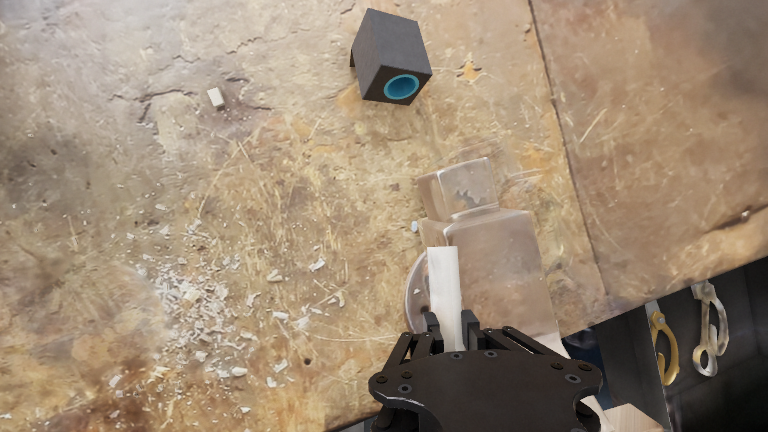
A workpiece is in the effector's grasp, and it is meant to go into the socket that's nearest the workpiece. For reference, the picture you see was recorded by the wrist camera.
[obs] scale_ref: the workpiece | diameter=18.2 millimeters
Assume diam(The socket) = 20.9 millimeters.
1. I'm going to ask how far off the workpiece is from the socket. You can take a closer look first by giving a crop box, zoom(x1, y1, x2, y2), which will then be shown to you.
zoom(270, 40, 620, 390)
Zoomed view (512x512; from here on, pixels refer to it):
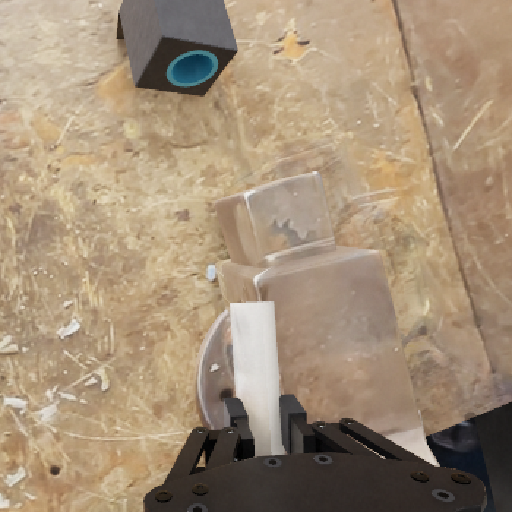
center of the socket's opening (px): [192, 69]
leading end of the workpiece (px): [251, 301]
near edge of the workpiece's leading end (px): [250, 302]
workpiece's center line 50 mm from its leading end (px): [259, 422]
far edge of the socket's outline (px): [195, 82]
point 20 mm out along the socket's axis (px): [200, 103]

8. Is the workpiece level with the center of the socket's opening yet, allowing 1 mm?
no
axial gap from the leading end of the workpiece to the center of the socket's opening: 118.8 mm
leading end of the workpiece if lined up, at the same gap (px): [251, 301]
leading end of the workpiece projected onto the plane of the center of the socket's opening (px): [192, 69]

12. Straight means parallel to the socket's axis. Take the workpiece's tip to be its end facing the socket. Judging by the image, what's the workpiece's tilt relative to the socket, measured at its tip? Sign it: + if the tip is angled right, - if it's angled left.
10°

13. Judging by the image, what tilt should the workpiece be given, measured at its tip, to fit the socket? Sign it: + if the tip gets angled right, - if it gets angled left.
-10°

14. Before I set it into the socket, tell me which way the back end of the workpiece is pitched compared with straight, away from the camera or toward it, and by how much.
Away from the camera by 12°

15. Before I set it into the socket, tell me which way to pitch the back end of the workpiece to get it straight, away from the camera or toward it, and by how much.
Toward the camera by 12°
